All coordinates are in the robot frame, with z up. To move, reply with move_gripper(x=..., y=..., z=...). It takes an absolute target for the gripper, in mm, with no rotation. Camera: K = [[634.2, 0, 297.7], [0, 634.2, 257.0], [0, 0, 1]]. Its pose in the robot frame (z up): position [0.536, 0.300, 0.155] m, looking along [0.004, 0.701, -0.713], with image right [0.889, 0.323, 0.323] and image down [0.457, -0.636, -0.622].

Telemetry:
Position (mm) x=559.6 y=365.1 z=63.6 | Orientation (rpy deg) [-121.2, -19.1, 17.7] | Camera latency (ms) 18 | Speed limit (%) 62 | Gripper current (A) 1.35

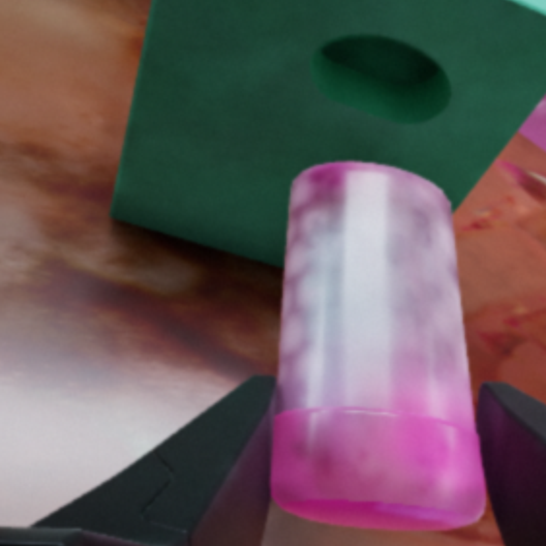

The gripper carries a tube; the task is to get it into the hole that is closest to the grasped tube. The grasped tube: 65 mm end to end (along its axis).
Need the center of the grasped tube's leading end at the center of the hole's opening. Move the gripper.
move_gripper(x=550.0, y=400.9, z=68.5)
